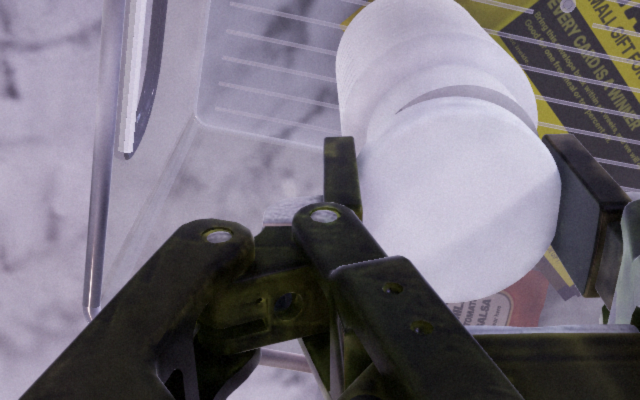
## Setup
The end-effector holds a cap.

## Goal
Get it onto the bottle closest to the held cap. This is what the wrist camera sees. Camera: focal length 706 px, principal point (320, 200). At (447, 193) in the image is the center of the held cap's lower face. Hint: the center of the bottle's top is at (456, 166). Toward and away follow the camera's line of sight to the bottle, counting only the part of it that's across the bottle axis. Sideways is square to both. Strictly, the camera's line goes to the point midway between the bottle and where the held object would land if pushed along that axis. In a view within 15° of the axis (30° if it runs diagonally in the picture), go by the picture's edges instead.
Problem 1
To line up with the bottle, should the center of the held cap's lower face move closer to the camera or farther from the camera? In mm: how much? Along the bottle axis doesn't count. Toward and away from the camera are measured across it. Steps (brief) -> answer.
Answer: Leading end at (447, 193), bottle at (456, 166)
Gap along the axis ≈ 6.4 mm
Pushed straight on, it lands at (443, 181)
Its miss has a component of 8.6 px farther from the camera
Scale that way ≈ 3.72 px/mm
Offset = 8.6 / 3.72 = 2.3 mm
Answer: closer, 2.3 mm
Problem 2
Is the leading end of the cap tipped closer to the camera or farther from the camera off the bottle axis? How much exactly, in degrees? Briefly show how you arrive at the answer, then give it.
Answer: Leading end at (447, 193)
10 mm back along its center line: (455, 210)
If it were straight, that would be at (455, 213)
The difference has a component of 2.1 px closer to the camera
At about 3.95 px/mm, that's 2.1 / 3.95 = 0.5 mm
Its back end leans asin(0.5 / 10) = 3° that way, so its leading end points farther from the camera
Answer: farther, 3°
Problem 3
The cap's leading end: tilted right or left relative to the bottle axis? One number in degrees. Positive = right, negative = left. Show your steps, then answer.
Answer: Leading end at (447, 193)
10 mm back along its center line: (455, 210)
If it were straight, that would be at (455, 213)
The difference has a component of 1.2 px right
At about 4.59 px/mm, that's 1.2 / 4.59 = 0.3 mm
Its back end leans asin(0.3 / 10) = 2° that way, so its leading end points left
Answer: -2
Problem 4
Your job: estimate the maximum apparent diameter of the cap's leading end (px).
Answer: 203 px
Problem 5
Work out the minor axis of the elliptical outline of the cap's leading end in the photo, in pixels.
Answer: 181 px
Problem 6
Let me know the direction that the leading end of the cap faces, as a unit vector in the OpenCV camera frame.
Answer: [-0.01, -0.39, 0.92]
